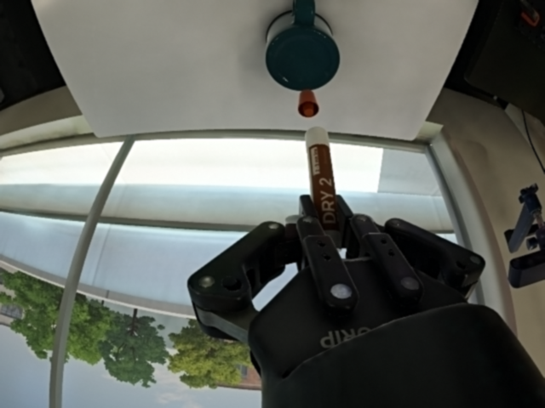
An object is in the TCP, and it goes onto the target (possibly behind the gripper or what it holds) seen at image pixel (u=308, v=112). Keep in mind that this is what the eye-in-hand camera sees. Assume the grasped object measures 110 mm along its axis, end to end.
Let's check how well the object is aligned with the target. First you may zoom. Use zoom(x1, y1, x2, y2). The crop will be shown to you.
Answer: zoom(260, 80, 360, 180)
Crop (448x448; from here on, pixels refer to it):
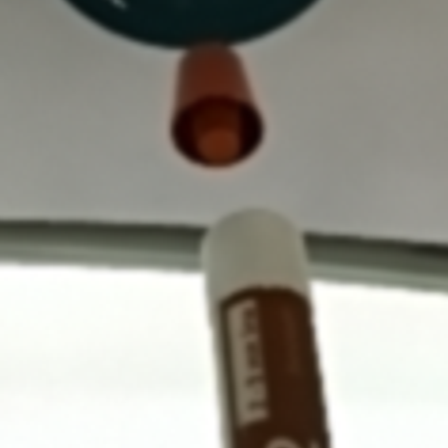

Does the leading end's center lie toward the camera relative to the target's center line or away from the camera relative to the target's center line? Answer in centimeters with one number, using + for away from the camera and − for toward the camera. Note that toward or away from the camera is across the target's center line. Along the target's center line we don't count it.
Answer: -0.37

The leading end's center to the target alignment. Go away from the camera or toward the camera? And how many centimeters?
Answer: Away, 0.37 cm

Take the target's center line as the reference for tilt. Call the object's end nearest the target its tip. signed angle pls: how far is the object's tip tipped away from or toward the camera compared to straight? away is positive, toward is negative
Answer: -7.9°

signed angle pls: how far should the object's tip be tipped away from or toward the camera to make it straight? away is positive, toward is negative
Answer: +7.9°

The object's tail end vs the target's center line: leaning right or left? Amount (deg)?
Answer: Right, 0.7°

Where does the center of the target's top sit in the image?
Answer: [219, 147]

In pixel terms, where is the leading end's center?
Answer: [251, 241]

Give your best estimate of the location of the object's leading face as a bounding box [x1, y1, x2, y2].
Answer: [200, 206, 302, 273]

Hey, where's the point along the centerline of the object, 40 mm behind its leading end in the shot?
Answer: [276, 439]

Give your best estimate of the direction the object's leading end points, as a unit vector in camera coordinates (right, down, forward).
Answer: [0.00, -0.91, 0.42]

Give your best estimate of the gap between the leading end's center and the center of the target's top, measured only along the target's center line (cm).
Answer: 3.33 cm

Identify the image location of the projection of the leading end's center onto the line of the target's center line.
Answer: [232, 259]

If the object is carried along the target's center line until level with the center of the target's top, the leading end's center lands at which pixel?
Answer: [236, 130]

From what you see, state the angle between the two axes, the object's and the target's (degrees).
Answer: 7.9°
